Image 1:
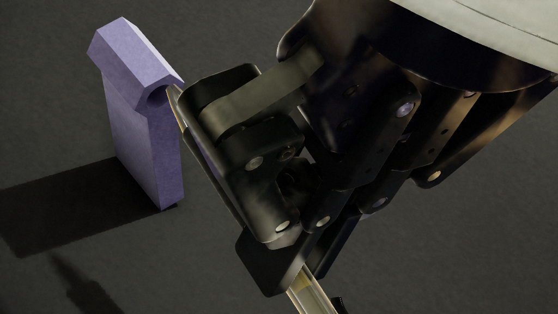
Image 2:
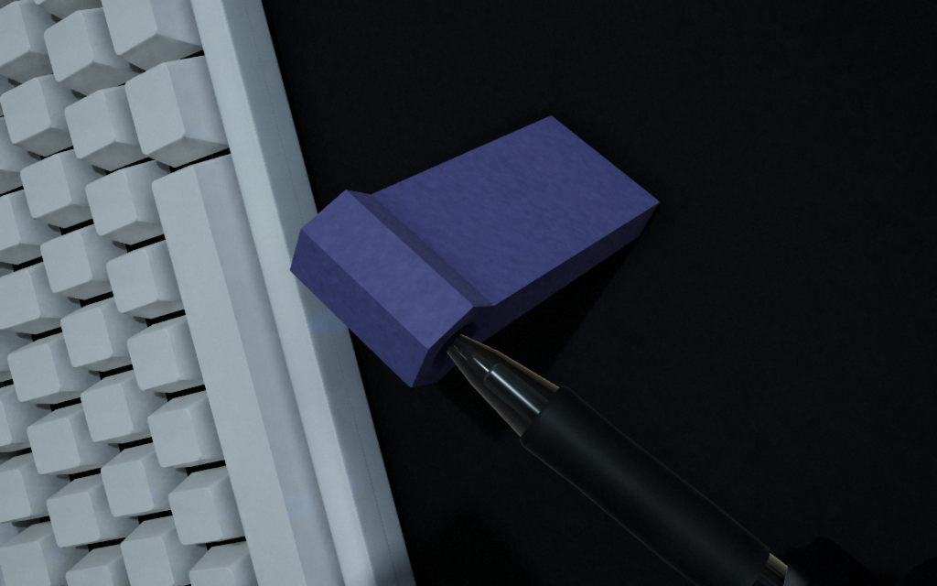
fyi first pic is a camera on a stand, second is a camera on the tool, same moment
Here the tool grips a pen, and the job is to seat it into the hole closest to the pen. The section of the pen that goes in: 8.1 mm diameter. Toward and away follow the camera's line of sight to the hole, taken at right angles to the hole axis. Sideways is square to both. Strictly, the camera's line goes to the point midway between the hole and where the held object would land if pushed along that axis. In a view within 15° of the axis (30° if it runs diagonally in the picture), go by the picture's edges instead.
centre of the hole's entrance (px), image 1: (159, 96)
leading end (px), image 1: (170, 87)
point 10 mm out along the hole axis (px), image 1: (176, 116)
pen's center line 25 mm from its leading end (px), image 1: (209, 146)
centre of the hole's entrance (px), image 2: (454, 346)
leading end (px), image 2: (454, 343)
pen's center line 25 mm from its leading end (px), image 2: (582, 444)
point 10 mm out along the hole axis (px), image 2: (499, 387)
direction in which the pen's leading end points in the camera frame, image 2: [-0.78, -0.61, 0.16]
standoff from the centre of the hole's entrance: 1.1 mm
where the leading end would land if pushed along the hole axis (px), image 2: (449, 338)
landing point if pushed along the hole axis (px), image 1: (168, 85)

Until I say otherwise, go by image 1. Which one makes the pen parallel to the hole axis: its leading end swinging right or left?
left

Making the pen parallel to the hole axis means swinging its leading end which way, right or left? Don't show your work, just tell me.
left

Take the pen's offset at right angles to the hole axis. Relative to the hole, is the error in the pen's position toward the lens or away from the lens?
Toward the lens

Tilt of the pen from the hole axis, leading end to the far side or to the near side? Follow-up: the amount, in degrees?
8 degrees to the near side

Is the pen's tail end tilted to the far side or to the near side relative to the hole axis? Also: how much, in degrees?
8 degrees to the far side

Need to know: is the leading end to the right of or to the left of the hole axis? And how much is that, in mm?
4.6 mm right

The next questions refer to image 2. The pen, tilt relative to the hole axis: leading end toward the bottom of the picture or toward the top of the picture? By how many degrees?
5 degrees down

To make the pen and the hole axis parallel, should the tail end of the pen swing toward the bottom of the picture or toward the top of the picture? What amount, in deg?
5 degrees down

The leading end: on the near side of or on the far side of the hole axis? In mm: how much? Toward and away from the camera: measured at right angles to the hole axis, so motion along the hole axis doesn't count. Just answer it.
4.9 mm to the near side

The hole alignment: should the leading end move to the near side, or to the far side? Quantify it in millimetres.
4.9 mm to the far side
